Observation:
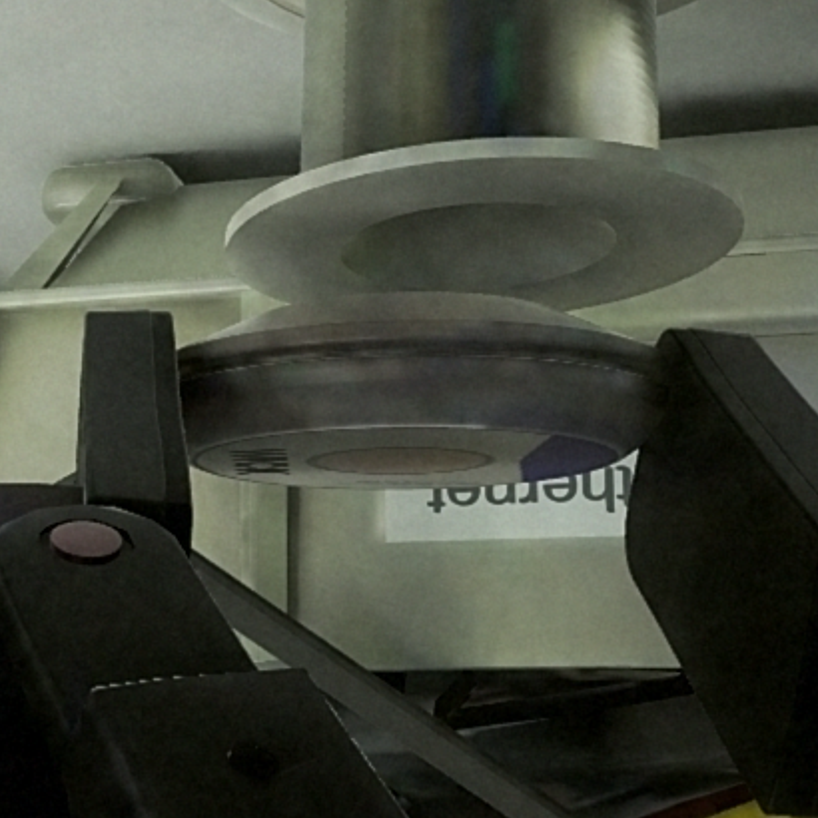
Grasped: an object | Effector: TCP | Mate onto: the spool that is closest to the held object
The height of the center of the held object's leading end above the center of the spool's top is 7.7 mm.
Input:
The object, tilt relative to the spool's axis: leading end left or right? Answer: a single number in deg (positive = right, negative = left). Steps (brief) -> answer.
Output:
Leading end at x=402, y=328
10 mm back along its center line: x=404, y=445
If it were straight, that would be at x=403, y=444
The difference has a component of 1.1 px right
At about 12.24 px/mm, that's 1.1 / 12.24 = 0.1 mm
Its rear end leans asin(0.1 / 10) = 1° that way, so its leading end points left
Final answer: -1
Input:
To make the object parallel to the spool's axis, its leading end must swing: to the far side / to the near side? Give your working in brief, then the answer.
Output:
If it were straight, the object would be seen about 74° from end-on
It's seen about 78° from end-on
Its rear end leans 78 - 74 = 4° to the far side, so its leading end points to the near side
Final answer: Far side
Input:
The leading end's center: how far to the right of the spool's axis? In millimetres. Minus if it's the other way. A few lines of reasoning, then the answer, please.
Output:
Leading end at x=402, y=328, spool at x=477, y=251
Gap along the axis ≈ 7.7 mm
Pushed straight on, it lands at x=402, y=240
Its miss has a component of 75.4 px left
Scale that way ≈ 11.94 px/mm
Offset = 75.4 / 11.94 = 6.3 mm
Final answer: -6.3
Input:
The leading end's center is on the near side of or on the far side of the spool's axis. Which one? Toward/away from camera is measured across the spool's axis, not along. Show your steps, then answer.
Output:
Leading end at x=402, y=328, spool at x=477, y=251
Gap along the axis ≈ 7.7 mm
Pushed straight on, it lands at x=402, y=240
Its miss has a component of 12.2 px to the near side
Scale that way ≈ 3.76 px/mm
Offset = 12.2 / 3.76 = 3.2 mm
Final answer: Near side
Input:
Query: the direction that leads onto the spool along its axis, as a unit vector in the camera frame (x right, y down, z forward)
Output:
[0.04, -0.97, 0.24]
